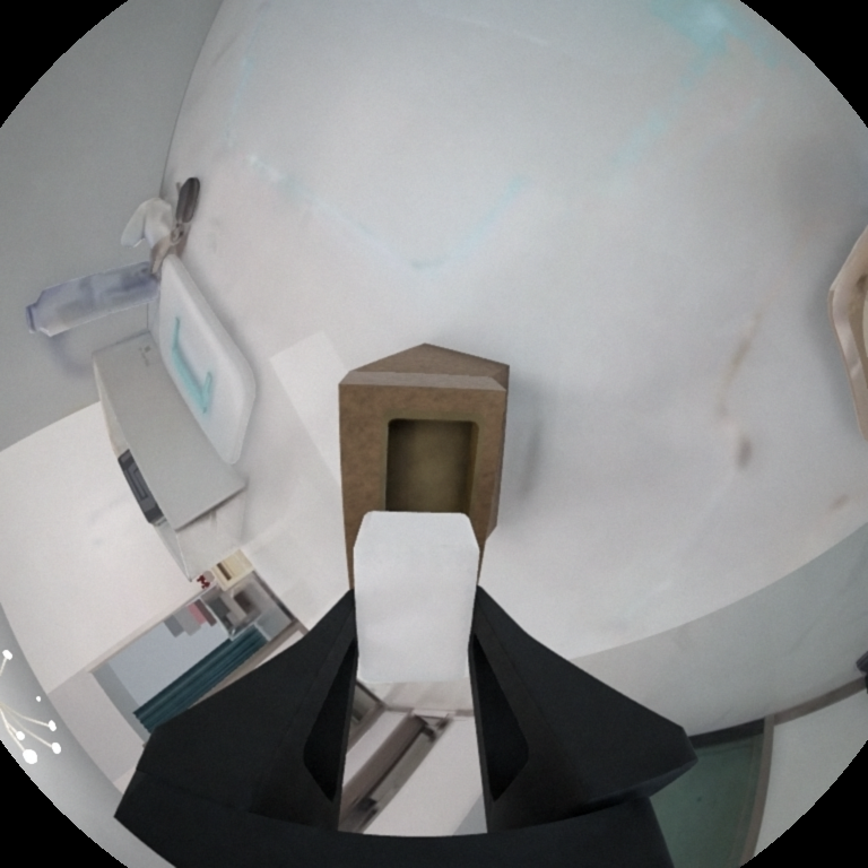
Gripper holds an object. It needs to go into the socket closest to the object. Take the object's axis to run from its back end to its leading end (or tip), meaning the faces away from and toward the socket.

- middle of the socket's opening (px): (428, 486)
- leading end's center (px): (413, 583)
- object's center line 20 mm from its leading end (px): (412, 620)
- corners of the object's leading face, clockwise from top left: (360, 508), (468, 511), (457, 639), (367, 637)
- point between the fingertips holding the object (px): (413, 602)
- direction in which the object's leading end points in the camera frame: [-0.05, -0.18, 0.98]
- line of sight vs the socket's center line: 28 degrees
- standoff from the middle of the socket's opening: 38 mm
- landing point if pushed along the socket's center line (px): (410, 521)
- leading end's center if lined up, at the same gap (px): (435, 543)
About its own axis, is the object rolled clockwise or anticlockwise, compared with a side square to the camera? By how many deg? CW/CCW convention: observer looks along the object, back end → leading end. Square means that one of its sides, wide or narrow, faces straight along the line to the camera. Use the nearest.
clockwise, 1 degree
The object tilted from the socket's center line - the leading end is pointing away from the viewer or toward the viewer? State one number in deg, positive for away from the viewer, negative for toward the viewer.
9
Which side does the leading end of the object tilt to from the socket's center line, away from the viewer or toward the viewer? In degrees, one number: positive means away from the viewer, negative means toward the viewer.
9
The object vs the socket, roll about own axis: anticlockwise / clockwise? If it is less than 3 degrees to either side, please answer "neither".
neither
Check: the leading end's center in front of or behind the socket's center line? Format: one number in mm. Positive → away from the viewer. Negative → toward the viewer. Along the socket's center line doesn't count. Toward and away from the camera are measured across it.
16
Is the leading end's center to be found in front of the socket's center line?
no
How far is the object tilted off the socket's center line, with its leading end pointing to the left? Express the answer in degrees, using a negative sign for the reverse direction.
-1
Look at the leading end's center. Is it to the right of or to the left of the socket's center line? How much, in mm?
left, 8 mm
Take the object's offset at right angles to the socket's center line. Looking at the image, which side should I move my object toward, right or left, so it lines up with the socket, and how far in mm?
Right, 8 mm
